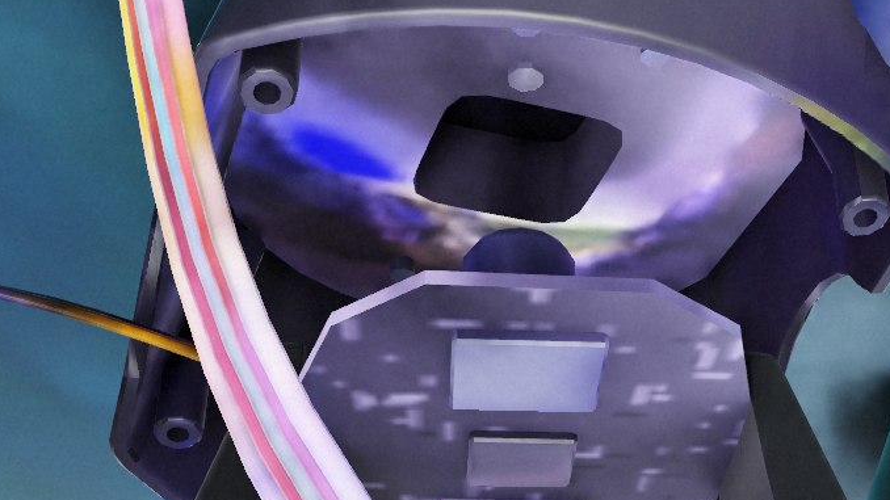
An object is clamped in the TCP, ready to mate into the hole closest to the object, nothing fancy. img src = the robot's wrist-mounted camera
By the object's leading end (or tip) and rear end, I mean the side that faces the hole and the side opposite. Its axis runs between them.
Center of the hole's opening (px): [516, 162]
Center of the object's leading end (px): [518, 254]
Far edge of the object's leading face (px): [518, 285]
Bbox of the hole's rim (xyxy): [403, 86, 635, 229]
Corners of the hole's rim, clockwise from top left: [454, 86], [635, 126], [570, 229], [403, 197]
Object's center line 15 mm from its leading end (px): [518, 377]
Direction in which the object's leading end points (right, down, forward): [-0.02, -0.84, 0.55]
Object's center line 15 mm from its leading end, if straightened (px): [519, 378]
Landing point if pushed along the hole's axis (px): [517, 136]
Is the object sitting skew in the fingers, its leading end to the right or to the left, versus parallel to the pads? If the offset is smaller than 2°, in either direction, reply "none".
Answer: none
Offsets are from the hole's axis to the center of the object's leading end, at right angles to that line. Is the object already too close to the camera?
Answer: Yes
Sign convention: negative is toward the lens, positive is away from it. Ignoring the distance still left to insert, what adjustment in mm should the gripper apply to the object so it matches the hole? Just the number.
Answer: 4.9
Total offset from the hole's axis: 4.9 mm
